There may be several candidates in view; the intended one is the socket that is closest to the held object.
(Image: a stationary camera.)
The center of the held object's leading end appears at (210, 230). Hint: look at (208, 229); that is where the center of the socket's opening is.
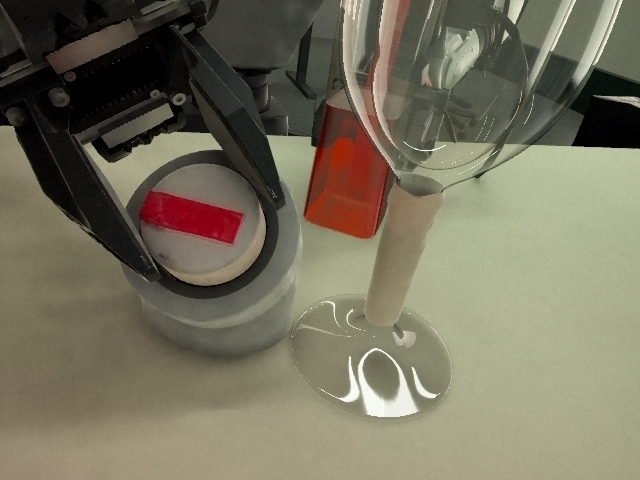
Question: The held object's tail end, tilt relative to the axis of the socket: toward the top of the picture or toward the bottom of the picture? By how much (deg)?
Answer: 0°

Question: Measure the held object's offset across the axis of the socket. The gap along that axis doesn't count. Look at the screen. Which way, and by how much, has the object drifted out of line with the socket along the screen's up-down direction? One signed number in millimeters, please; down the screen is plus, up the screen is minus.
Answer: +1.4 mm

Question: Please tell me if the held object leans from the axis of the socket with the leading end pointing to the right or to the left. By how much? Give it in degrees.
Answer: Left, 1°

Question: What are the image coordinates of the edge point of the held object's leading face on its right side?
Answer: (265, 231)

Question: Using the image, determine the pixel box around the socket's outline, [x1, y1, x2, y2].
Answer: [150, 177, 267, 287]

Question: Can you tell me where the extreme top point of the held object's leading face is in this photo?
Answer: (214, 180)

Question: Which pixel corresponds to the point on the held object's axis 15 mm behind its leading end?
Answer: (199, 215)

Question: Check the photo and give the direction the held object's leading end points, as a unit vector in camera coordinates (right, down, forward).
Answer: [-0.01, 0.31, 0.95]

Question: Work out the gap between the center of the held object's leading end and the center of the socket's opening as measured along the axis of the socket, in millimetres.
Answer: 2.7 mm

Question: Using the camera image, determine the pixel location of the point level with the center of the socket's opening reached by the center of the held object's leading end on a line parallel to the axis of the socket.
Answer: (211, 233)

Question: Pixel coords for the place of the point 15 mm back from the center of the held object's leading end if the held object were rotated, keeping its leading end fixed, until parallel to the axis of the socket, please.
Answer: (198, 215)

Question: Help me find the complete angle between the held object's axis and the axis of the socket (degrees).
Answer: 1°
